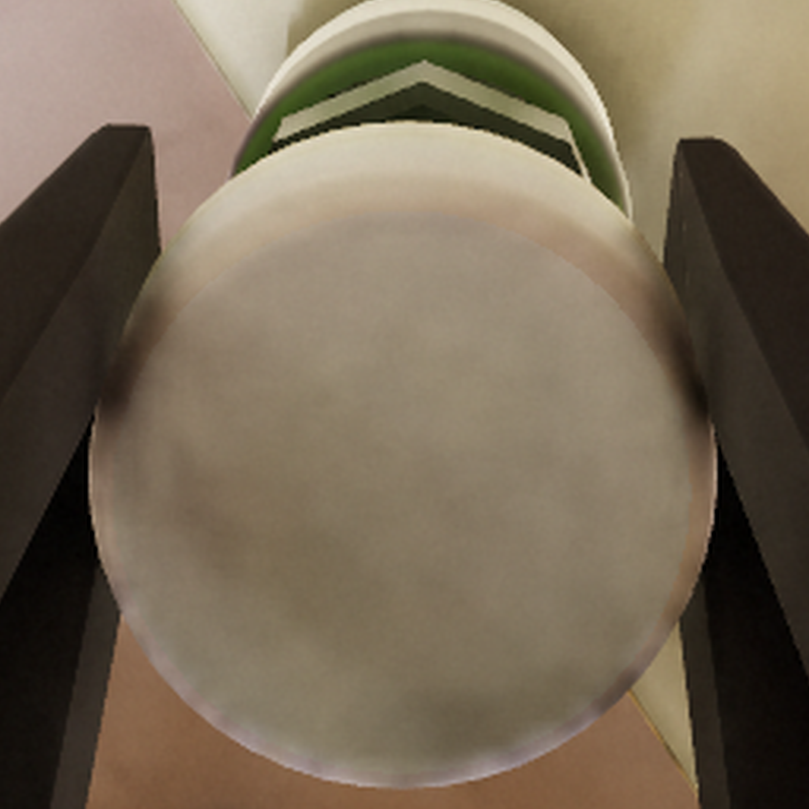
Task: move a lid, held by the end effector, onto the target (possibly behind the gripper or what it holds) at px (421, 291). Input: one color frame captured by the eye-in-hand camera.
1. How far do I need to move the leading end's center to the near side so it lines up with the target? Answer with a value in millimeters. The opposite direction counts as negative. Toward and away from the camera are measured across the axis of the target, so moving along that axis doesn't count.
0.4
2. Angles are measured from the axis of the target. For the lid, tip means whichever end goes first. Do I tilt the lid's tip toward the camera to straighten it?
No.
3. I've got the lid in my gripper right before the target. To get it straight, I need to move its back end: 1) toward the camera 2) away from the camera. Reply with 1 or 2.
1
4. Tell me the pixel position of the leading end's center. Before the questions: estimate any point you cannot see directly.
(408, 408)
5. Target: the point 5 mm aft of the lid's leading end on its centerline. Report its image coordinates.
(405, 453)
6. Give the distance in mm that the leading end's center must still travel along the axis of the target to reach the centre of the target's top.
17.5 mm
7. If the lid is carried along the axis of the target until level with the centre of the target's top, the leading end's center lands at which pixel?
(417, 296)
